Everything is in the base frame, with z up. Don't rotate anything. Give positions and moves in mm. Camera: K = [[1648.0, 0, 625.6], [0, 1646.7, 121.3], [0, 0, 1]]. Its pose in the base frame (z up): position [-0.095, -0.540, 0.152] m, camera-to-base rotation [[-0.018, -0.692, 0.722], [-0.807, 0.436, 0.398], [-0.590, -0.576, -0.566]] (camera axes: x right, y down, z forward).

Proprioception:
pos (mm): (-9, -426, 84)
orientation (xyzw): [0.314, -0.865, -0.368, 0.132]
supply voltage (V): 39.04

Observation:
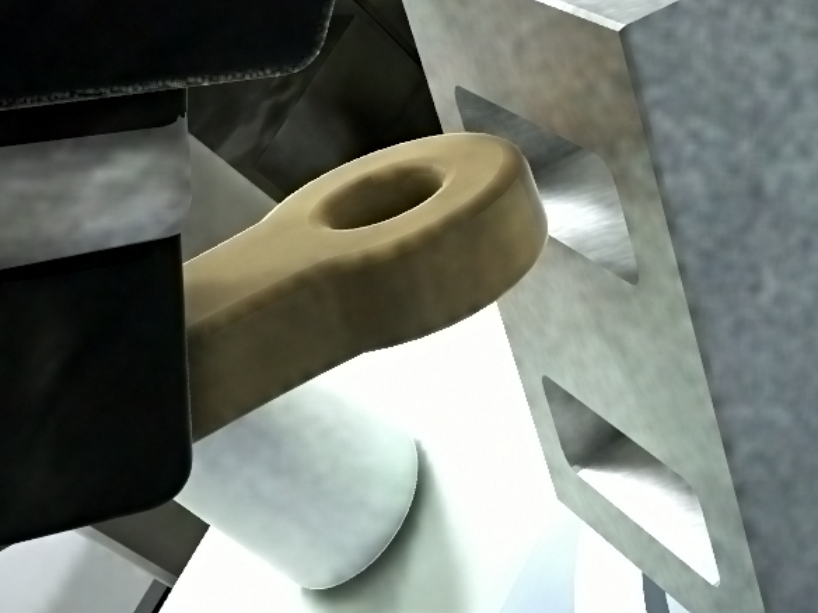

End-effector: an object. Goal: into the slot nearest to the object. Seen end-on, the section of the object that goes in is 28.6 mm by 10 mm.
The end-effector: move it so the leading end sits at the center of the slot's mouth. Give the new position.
(-7, -426, 80)
